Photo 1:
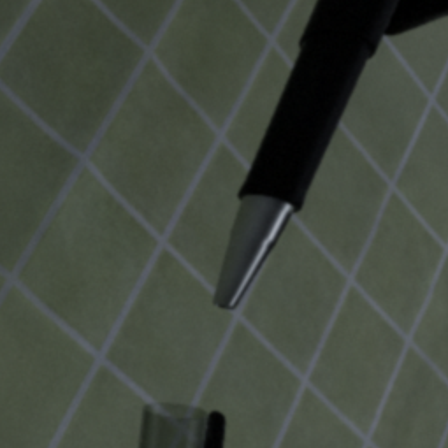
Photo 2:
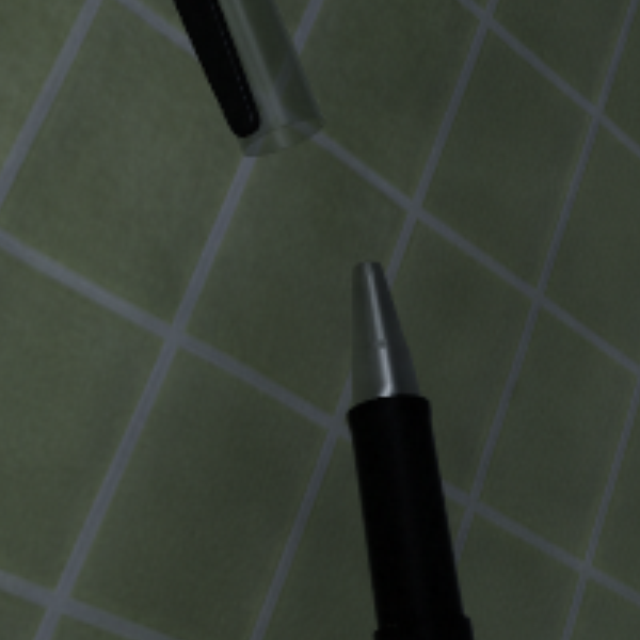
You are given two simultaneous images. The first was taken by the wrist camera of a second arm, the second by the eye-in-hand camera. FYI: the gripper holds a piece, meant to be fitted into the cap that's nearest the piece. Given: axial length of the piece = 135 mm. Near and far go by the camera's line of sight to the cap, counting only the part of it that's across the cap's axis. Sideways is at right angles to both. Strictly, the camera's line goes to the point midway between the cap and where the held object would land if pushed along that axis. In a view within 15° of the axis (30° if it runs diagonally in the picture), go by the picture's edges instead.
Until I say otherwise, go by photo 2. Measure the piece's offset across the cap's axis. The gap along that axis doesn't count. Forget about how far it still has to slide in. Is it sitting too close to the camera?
Yes

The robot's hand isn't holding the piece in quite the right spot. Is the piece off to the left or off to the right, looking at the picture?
It's off to the right.

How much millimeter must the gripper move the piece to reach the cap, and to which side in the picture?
3 mm to the left

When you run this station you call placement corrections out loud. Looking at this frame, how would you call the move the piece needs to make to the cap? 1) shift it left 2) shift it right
1

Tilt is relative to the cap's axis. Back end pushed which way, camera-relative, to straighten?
Away from the camera.

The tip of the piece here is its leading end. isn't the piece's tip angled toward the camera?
no

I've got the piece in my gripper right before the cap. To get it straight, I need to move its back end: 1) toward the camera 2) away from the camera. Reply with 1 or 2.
2

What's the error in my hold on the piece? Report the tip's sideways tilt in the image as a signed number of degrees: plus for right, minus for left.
12°

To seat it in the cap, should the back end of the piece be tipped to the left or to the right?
right

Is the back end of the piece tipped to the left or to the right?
left
